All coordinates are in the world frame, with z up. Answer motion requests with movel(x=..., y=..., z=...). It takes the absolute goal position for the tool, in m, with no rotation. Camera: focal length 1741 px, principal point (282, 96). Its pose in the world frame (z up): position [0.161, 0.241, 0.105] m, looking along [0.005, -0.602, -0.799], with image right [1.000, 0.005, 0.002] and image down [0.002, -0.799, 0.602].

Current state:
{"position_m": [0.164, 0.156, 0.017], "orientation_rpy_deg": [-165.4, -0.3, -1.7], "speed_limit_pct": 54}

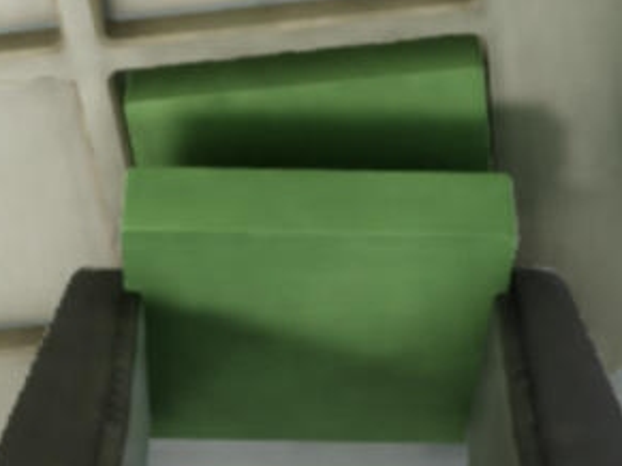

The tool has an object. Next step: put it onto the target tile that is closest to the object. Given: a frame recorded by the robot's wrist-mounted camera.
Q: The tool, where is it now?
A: [0.164, 0.156, 0.017]
